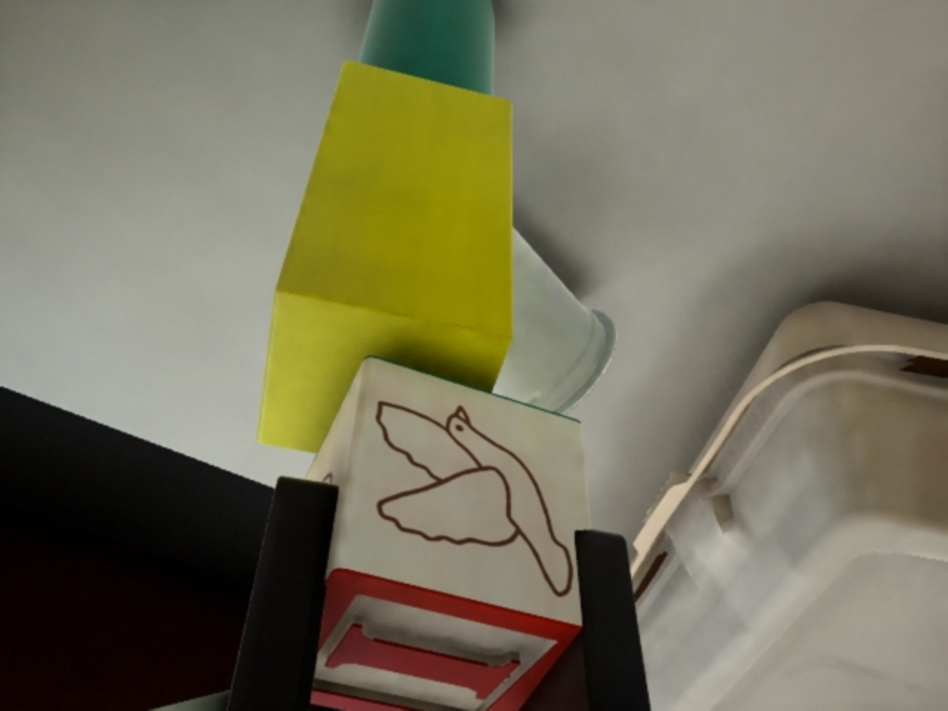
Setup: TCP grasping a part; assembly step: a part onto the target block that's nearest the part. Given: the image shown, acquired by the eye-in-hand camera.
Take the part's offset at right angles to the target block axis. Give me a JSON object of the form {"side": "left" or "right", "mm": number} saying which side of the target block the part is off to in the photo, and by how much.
{"side": "right", "mm": 8.6}
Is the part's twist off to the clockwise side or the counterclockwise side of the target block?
clockwise
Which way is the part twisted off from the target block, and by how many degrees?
Clockwise, 9°
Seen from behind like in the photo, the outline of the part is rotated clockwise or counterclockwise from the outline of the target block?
clockwise
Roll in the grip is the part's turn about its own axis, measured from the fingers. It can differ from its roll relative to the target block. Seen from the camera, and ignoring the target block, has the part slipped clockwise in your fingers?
Yes
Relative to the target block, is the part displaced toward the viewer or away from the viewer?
Away from the viewer
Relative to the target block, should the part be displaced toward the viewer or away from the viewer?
Toward the viewer
